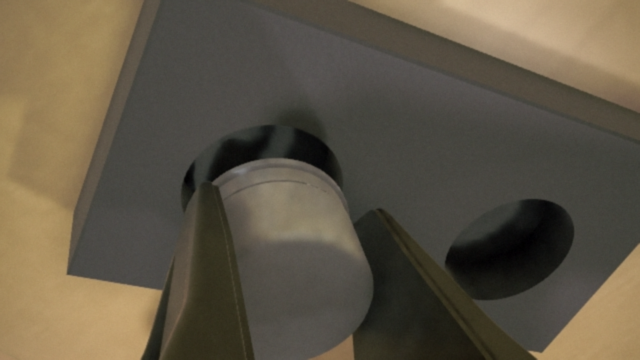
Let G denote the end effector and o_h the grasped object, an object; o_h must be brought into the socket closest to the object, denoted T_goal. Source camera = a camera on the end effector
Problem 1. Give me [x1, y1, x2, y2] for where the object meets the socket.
[90, 60, 390, 360]
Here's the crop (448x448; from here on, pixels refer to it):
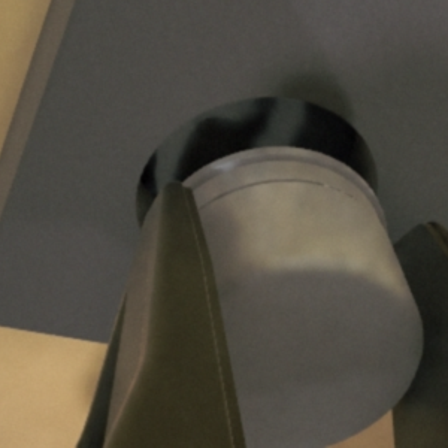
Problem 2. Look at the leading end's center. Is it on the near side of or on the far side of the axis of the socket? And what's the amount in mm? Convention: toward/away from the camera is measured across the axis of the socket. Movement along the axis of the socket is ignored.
3.4 mm to the far side
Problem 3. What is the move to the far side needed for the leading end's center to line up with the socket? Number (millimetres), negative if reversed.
-3.4
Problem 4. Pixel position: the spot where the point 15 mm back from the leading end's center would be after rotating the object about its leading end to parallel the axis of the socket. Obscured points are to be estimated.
[287, 326]
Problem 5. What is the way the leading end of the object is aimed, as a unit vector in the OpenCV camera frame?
[-0.19, -0.54, 0.82]
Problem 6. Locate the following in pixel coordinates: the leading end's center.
[268, 247]
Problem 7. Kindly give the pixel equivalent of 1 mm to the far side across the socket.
5.7
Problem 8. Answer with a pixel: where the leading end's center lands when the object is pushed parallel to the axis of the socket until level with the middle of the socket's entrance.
[262, 218]
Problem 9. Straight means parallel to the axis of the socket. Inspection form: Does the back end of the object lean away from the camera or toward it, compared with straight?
The back end leans 4° toward the camera.
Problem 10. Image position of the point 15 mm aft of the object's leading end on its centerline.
[285, 320]
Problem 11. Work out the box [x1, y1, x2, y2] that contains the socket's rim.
[135, 96, 377, 289]
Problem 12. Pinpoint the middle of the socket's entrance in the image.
[259, 200]
